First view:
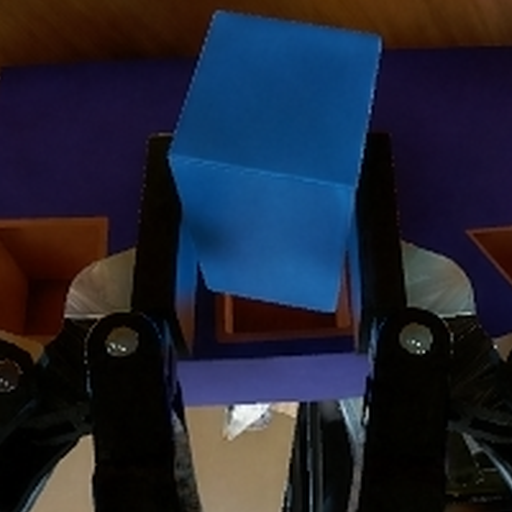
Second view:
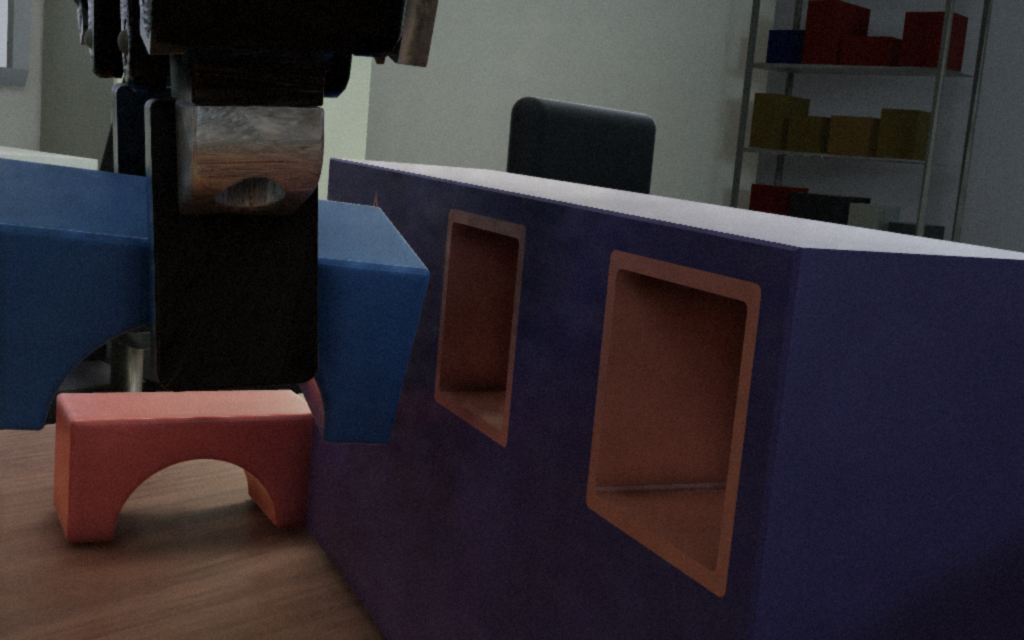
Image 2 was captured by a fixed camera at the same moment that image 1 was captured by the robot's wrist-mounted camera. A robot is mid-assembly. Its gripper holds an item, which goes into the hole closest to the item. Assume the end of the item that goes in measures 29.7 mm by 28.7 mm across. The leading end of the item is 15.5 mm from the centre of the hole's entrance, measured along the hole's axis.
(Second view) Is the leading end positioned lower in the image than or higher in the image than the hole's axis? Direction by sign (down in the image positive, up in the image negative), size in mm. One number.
0.6
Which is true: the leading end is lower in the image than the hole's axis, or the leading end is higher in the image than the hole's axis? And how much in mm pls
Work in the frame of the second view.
lower, 0.6 mm
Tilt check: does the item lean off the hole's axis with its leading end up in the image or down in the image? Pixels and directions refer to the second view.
down
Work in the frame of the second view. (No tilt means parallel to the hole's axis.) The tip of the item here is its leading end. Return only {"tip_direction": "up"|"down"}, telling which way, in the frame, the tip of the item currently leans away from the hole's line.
{"tip_direction": "down"}
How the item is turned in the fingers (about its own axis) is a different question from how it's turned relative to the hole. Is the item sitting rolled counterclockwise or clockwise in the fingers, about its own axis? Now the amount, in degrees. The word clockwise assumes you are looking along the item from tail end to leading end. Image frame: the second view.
clockwise, 12.4 degrees
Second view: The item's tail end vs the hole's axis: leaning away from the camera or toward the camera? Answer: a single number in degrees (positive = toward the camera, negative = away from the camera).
1.6
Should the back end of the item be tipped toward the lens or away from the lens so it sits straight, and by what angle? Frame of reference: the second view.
Away from the lens, 1.6°
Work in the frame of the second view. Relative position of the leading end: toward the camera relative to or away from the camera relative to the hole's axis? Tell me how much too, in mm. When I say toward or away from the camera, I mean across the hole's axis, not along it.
0.0 mm
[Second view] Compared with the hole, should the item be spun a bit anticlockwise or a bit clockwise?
anticlockwise
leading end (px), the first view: (283, 241)
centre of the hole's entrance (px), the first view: (284, 272)
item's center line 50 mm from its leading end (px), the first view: (279, 126)
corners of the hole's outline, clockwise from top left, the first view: (222, 220), (338, 215), (350, 326), (225, 333)
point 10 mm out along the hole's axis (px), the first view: (284, 254)
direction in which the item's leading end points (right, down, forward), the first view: [-0.01, 0.55, 0.84]
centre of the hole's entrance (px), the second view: (476, 320)
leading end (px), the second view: (385, 322)
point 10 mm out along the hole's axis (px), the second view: (418, 319)
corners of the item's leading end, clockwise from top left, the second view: (381, 204), (433, 271), (389, 448), (345, 364)
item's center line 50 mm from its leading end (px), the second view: (51, 292)
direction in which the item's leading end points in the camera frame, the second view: [0.90, 0.09, 0.42]
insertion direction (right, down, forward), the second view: [0.92, 0.02, 0.40]
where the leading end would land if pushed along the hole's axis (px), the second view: (475, 324)
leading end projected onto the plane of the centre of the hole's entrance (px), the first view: (283, 270)
